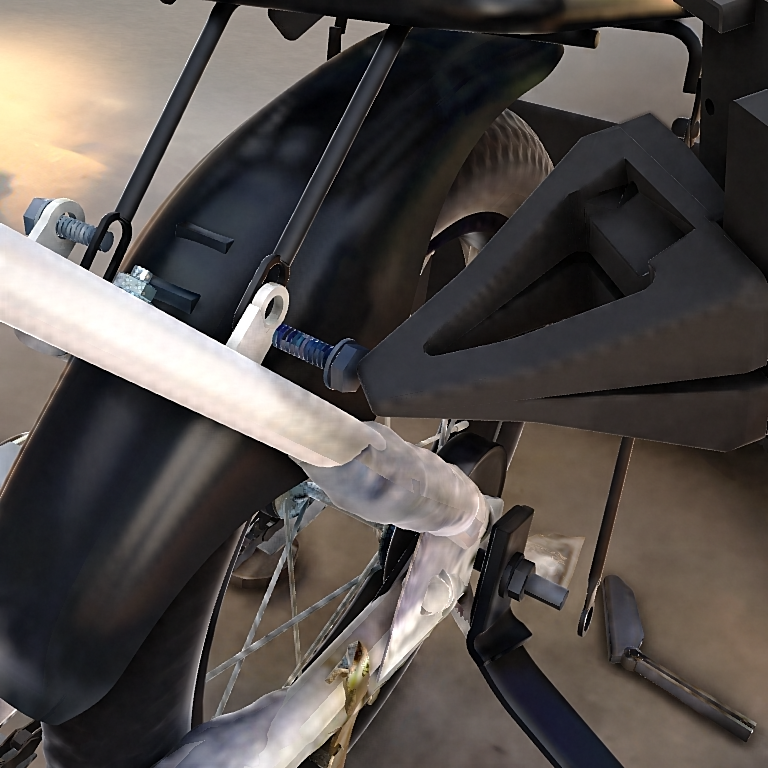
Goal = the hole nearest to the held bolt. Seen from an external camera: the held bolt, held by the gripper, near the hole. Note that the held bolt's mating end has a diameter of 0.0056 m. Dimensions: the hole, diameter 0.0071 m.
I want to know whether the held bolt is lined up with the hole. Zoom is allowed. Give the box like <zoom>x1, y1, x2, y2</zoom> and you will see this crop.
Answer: <zoom>190, 180, 420, 410</zoom>
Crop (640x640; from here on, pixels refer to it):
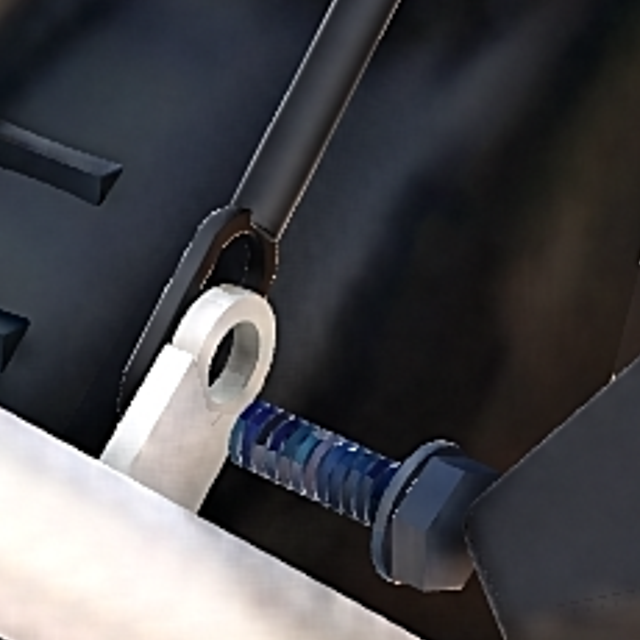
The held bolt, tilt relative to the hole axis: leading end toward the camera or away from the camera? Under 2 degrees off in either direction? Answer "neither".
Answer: Away
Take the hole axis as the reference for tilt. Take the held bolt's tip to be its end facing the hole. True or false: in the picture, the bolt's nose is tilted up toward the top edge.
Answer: True
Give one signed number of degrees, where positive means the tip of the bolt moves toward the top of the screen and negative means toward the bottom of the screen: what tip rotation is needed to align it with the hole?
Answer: -3
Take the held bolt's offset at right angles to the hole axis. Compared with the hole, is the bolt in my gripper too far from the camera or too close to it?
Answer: It's too close to the camera.
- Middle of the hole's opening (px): (234, 362)
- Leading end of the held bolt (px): (250, 433)
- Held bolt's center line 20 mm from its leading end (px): (446, 523)
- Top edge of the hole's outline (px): (249, 322)
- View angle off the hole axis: 60 degrees
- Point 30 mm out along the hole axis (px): (540, 477)
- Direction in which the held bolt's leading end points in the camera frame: [-0.82, -0.38, 0.43]
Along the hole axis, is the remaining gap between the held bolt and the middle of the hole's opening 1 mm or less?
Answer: No
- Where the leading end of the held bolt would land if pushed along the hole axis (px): (190, 409)
